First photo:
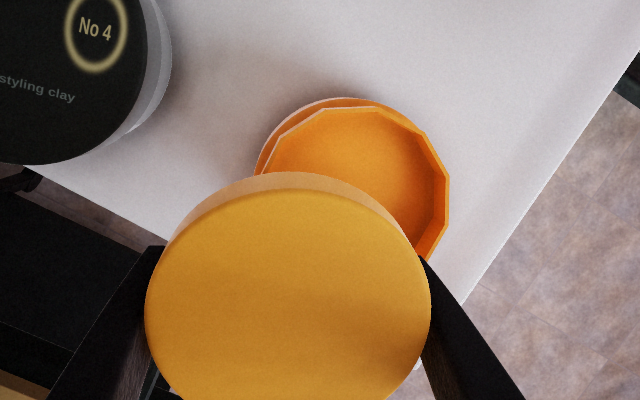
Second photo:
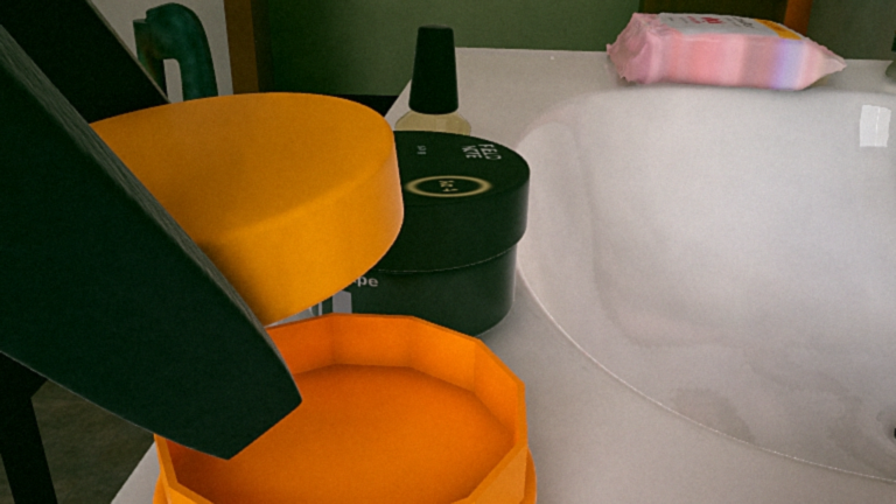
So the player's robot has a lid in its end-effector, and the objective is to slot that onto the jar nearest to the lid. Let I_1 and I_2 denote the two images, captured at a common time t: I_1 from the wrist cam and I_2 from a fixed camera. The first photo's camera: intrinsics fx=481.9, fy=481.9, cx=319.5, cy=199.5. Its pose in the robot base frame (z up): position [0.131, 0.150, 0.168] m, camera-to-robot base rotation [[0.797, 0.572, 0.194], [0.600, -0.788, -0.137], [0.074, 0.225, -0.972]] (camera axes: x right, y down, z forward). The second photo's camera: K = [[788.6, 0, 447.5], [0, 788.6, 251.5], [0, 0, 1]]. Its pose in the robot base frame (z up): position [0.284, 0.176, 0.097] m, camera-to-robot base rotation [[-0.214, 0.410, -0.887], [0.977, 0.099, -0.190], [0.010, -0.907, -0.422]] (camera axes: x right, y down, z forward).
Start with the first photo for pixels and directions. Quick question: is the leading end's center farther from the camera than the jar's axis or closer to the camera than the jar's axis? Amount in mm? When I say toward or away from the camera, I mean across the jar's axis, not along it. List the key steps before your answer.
The first photo: leading end at [289, 293], jar at [354, 206]
The second photo: leading end at [202, 239], jar at [346, 401]
Let g be the gap along the axis, d the offset away from the first photo's camera, and s the offset to the right in the first photo
s ≈ -26.3 mm
In the first photo it looks 11.7 mm out along the axis: 0.28 g + 0.92 d + 0.28 s = 11.7
In the second photo it looks 30.9 mm out along the axis: 0.81 g - 0.29 d - 0.5 s = 30.9
Solving: g = 26.5 mm, d = 12.7 mm
So: Farther, 12.7 mm

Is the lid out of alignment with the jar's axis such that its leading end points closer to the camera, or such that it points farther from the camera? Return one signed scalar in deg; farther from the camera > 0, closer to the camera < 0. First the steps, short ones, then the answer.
If it were straight, the lid would be seen about 24° from end-on
It's seen about 31° from end-on
Its back end leans 31 - 24 = 7° farther from the camera, so its leading end points closer to the camera
So: -7

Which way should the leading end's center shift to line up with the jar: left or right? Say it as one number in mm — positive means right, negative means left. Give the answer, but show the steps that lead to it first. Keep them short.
Leading end at [289, 293], jar at [354, 206]
Gap along the axis ≈ 26.3 mm
Pushed straight on, it lands at [288, 261]
Its miss has a component of 77.8 px left
Scale that way ≈ 2.96 px/mm
Offset = 77.8 / 2.96 = 26.3 mm
So: 26.3
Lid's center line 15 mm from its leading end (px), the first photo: [291, 323]
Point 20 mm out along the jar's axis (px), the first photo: [364, 222]
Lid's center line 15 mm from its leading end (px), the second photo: [181, 162]
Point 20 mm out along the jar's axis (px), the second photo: [341, 304]
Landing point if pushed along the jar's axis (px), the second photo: [218, 362]
